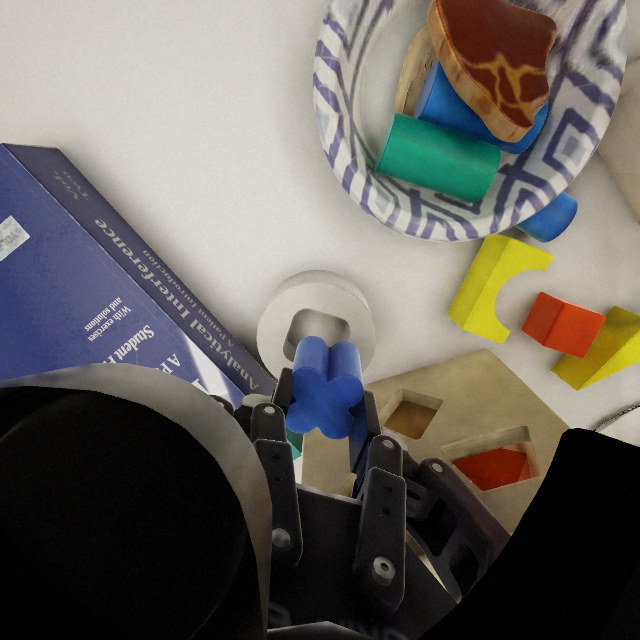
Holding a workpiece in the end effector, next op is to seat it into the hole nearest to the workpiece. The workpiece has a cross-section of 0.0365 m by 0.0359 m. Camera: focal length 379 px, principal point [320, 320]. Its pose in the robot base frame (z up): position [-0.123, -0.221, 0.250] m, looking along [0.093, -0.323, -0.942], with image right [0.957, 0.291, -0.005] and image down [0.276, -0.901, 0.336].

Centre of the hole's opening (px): [316, 340]
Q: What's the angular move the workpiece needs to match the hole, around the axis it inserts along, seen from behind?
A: 8 degrees clockwise
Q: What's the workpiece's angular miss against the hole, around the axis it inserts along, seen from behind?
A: 8 degrees counterclockwise
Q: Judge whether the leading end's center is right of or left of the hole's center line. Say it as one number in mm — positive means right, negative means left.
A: 5.3
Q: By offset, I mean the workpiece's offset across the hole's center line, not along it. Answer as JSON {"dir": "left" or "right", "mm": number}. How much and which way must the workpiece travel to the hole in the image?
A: {"dir": "left", "mm": 5.3}
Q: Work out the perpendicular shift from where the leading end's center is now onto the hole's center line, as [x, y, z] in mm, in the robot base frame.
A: [-7.5, 6.6, 0.0]
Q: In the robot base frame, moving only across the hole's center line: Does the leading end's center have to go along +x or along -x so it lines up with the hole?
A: -x
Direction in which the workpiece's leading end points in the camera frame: [0.04, -0.33, 0.94]
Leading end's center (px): [325, 367]
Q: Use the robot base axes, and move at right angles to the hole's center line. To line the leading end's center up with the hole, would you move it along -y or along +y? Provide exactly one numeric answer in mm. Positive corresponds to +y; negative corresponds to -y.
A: 6.6
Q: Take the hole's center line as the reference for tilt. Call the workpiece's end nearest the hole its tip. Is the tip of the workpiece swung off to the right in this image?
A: Yes.
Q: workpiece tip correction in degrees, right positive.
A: -2
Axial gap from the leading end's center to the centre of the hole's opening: 19.3 mm
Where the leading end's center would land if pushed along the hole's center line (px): [324, 353]
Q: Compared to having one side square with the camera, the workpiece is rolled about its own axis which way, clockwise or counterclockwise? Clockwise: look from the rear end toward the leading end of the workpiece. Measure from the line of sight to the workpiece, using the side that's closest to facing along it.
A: Clockwise
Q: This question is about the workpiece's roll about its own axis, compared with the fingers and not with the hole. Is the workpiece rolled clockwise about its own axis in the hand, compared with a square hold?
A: No
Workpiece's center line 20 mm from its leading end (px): [323, 384]
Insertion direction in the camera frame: [0.01, -0.34, 0.94]
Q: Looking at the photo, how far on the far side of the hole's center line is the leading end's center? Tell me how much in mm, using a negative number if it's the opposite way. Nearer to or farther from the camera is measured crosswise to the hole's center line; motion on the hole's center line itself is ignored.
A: 8.4
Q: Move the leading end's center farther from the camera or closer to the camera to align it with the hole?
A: Closer
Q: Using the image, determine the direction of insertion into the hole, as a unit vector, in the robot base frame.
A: [0.00, 0.00, -1.00]
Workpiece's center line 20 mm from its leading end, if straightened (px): [325, 384]
